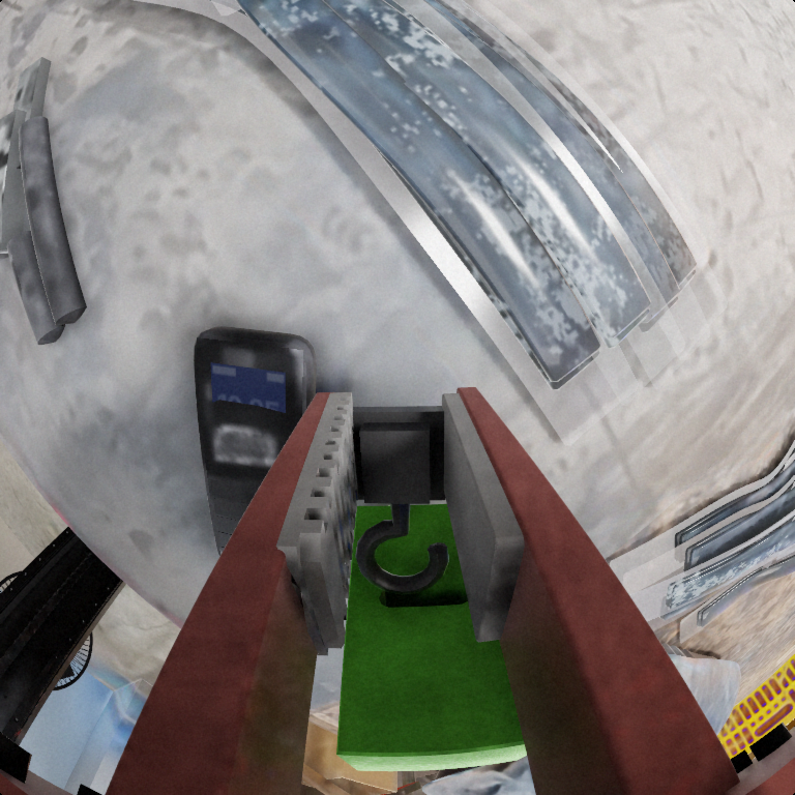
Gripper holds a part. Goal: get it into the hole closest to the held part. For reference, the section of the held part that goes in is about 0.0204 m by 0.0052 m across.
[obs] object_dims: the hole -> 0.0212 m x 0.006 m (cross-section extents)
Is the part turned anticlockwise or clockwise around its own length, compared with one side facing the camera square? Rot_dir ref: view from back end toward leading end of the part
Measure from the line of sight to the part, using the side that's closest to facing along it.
Clockwise
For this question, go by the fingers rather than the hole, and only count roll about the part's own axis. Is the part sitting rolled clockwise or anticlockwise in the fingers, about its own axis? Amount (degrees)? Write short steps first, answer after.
Across its leading end, its midline runs from (381, 591) to (425, 592)
Square in the fingers, that would run from (381, 593) to (424, 591)
So it's rolled about 6° clockwise
=> Clockwise, 6°
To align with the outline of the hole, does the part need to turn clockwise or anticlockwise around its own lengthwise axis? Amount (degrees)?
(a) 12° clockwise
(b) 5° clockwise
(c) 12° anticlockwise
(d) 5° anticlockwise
d
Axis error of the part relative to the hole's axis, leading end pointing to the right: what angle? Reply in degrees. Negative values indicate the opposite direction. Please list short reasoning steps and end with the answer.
Leading end at (403, 592)
30 mm back along its center line: (398, 476)
If it were straight, that would be at (400, 503)
The difference has a component of 4.0 px to the left
At about 5.44 px/mm, that's 4.0 / 5.44 = 0.7 mm
Its back end leans asin(0.7 / 30) = 1° that way, so its leading end points to the right
=> 1
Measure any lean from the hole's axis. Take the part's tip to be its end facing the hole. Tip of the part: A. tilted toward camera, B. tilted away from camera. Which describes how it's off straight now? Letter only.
A
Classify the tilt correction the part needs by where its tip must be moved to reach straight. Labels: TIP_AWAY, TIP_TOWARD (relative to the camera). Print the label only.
TIP_AWAY
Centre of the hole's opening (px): (424, 595)
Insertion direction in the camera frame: [0.02, 0.87, 0.50]
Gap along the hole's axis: 1.7 mm
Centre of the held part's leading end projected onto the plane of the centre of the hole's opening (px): (403, 596)
